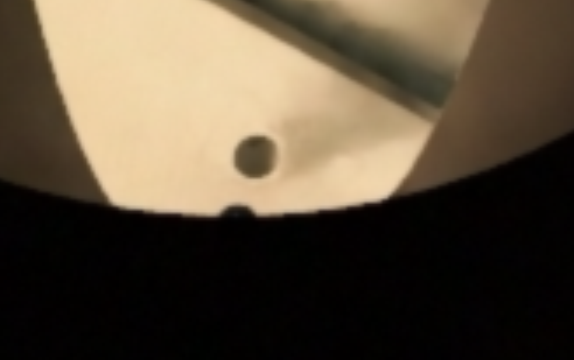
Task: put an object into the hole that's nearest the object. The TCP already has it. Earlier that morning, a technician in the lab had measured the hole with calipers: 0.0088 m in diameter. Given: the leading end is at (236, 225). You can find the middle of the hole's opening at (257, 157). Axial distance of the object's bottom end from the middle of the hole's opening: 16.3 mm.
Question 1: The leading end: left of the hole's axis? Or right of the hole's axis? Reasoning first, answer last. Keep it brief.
Leading end at (236, 225), hole at (257, 157)
Gap along the axis ≈ 16.3 mm
Pushed straight in, it lands at (232, 179)
Its miss has a component of 27.1 px left
Scale that way ≈ 5.27 px/mm
Offset = 27.1 / 5.27 = 5.1 mm
Final answer: Left

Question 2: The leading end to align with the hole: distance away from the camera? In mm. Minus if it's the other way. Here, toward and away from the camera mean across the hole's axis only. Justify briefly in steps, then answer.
Leading end at (236, 225), hole at (257, 157)
Gap along the axis ≈ 16.3 mm
Pushed straight in, it lands at (232, 179)
Its miss has a component of 17.7 px farther from the camera
Scale that way ≈ 4.74 px/mm
Offset = 17.7 / 4.74 = 3.7 mm
Final answer: -3.7
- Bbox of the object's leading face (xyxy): [213, 203, 259, 248]
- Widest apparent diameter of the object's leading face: 48 px
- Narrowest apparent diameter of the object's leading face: 44 px
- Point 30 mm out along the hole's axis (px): (270, 247)
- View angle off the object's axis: 19°
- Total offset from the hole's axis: 6.4 mm
